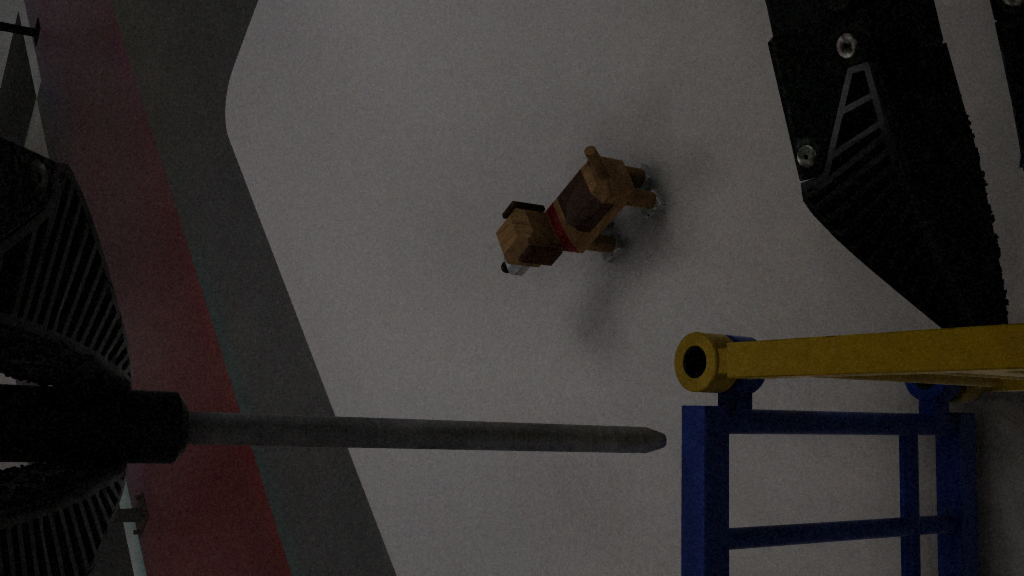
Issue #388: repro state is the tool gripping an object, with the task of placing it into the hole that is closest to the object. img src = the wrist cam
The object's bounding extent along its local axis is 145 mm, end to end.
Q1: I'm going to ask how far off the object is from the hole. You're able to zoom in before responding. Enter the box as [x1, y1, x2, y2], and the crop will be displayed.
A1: [510, 276, 810, 576]
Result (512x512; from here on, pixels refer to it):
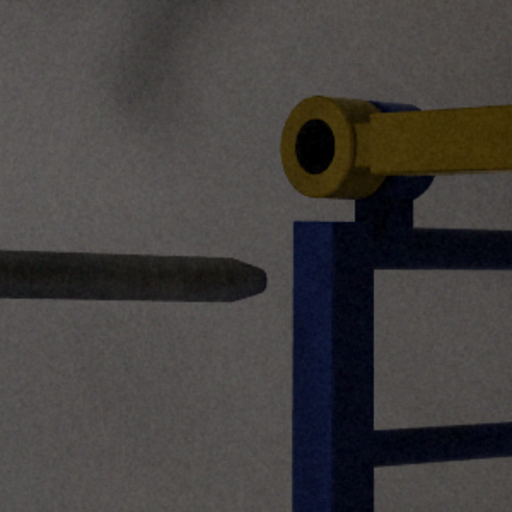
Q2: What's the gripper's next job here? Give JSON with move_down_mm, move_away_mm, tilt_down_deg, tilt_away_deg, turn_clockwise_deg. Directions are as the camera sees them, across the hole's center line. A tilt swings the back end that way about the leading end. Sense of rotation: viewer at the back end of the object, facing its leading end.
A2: {"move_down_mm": -18.4, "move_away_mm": -3.9, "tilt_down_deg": 1, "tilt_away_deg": -5, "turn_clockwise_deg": 0}
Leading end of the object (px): [259, 280]
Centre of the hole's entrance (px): [314, 146]
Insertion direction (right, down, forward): [0.81, 0.08, 0.58]
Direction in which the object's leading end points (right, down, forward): [0.86, 0.09, 0.50]
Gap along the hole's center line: 6.2 mm
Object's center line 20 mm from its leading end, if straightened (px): [145, 280]
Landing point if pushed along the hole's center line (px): [292, 281]
